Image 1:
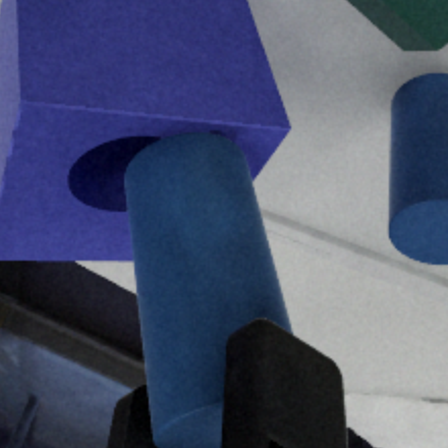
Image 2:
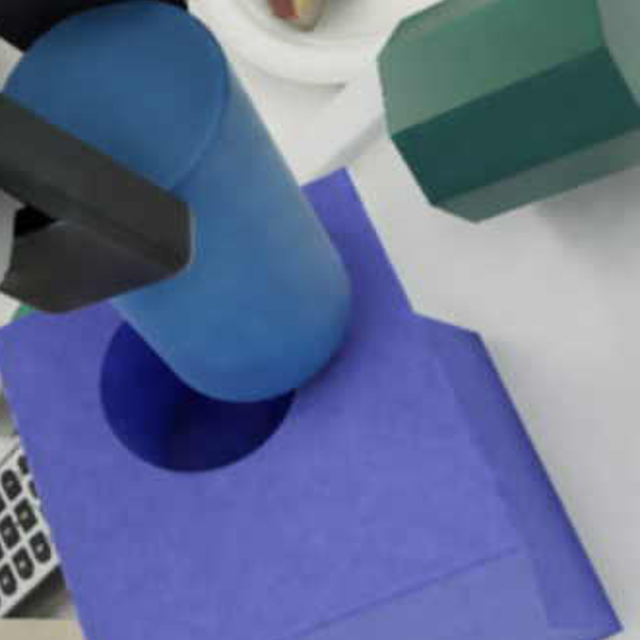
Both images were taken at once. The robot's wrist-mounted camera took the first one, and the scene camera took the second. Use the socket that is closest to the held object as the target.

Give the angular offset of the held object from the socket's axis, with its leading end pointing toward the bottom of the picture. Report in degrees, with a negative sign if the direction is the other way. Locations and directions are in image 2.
1.9
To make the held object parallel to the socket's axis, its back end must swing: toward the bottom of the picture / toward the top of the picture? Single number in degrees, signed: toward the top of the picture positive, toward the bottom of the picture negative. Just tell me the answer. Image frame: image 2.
-1.9
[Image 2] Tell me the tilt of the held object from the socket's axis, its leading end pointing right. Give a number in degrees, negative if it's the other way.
3.1
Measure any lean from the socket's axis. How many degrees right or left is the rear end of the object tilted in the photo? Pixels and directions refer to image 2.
3.1° left.
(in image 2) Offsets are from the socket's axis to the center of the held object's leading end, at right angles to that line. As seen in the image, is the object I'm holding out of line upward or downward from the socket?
upward
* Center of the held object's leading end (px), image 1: (185, 172)
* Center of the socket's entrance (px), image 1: (133, 176)
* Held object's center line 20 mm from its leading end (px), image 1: (199, 243)
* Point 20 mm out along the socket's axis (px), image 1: (144, 250)
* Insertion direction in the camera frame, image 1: [-0.18, -0.80, 0.57]
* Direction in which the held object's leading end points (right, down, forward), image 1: [-0.16, -0.77, 0.62]
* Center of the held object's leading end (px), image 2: (253, 310)
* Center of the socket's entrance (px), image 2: (197, 374)
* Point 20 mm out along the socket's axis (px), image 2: (159, 326)
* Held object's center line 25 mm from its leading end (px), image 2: (201, 237)
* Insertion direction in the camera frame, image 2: [0.36, 0.32, 0.87]
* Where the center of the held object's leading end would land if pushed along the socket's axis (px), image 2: (255, 314)
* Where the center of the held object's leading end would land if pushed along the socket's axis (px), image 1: (184, 167)
